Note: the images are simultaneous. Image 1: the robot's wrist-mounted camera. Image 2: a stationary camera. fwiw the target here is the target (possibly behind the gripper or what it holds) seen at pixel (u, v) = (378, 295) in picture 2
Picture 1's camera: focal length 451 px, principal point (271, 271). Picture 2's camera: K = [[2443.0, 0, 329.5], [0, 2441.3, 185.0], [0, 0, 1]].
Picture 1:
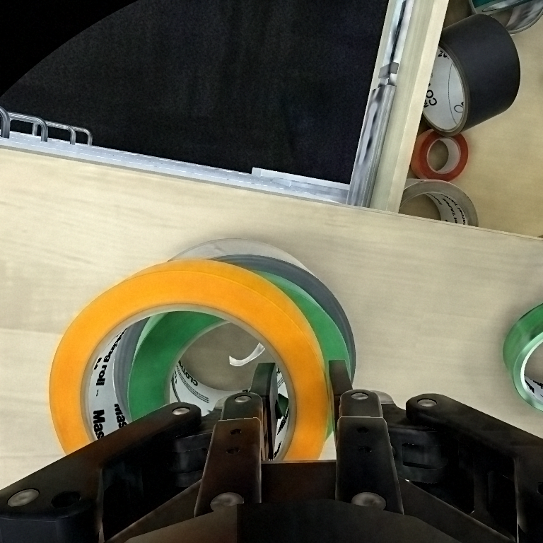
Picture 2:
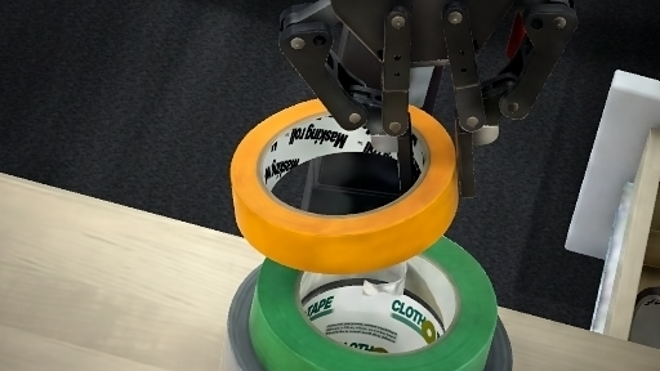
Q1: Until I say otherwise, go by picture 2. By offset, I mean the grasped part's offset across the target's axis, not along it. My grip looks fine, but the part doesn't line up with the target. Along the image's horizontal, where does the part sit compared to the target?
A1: To the left of it.
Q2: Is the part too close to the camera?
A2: No.
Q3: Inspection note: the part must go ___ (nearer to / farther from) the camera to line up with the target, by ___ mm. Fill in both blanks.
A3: Nearer to, 22.7 mm
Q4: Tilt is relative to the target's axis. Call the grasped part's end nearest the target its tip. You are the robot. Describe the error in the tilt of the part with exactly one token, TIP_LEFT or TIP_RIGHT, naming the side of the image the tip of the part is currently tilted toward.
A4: TIP_RIGHT
